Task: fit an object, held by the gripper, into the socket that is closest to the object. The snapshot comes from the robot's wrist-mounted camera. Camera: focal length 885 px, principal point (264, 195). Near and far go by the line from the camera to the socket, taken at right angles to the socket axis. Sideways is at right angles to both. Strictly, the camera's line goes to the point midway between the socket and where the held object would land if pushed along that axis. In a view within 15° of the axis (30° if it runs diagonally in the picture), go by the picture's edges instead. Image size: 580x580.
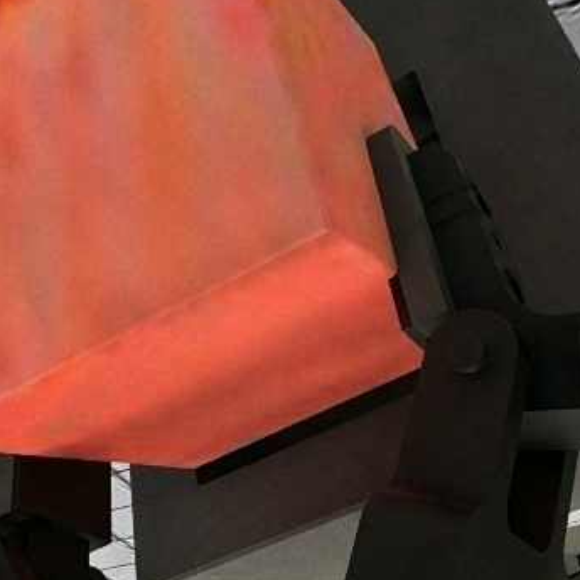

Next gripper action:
Tilt the object's back end 4 deg toward the top of the picture and 11 deg further from the camera, pivoting on its leading end. Then slide it straight in.
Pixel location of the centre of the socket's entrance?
(306, 270)
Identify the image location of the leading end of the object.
(281, 253)
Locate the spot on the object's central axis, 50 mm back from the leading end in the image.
(137, 175)
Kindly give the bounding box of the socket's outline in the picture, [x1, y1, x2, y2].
[161, 69, 520, 491]
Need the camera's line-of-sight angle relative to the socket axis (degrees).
42 deg
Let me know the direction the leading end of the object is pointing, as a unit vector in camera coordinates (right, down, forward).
[0.49, 0.31, 0.81]
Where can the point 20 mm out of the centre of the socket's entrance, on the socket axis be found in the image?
(254, 231)
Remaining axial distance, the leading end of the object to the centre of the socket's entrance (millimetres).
10 mm
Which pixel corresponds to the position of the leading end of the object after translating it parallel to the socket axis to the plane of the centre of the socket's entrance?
(305, 271)
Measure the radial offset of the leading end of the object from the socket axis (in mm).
0 mm
